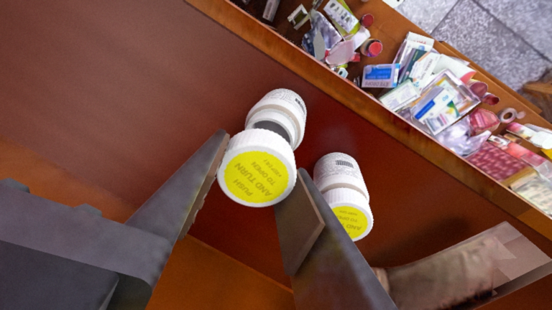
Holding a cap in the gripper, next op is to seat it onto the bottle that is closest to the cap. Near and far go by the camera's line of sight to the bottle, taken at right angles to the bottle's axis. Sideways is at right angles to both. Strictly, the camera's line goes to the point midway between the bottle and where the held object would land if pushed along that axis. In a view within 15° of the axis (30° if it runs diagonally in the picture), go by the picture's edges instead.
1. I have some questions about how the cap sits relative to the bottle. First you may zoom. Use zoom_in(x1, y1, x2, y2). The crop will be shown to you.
zoom_in(160, 70, 300, 210)
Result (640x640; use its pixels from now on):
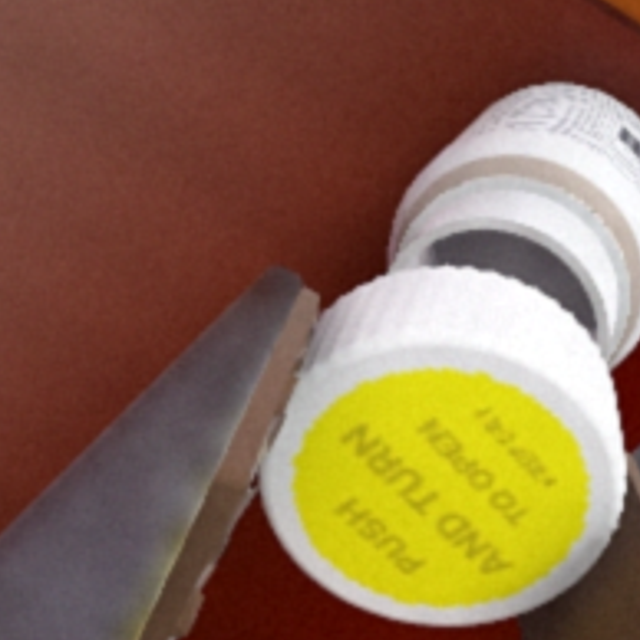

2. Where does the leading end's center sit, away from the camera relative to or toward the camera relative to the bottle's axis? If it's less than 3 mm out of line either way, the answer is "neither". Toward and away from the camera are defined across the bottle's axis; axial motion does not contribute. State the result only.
neither

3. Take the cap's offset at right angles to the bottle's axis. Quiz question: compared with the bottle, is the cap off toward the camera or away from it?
Away from it

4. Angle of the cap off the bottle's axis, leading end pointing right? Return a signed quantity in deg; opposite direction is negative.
-10

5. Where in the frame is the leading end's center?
(450, 417)

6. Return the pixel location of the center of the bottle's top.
(491, 331)

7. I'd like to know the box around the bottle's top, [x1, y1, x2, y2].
[378, 216, 609, 434]

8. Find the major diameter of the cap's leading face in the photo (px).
332 px

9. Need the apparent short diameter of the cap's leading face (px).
279 px

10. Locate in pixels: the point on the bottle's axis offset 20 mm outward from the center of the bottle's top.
(456, 400)

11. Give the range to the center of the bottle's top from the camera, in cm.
13.1 cm

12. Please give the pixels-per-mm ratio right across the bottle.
7.6

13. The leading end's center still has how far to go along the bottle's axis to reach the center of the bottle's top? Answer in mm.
21.2 mm

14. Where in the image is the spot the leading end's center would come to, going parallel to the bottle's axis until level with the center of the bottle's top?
(488, 343)

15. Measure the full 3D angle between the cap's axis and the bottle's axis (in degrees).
10 degrees
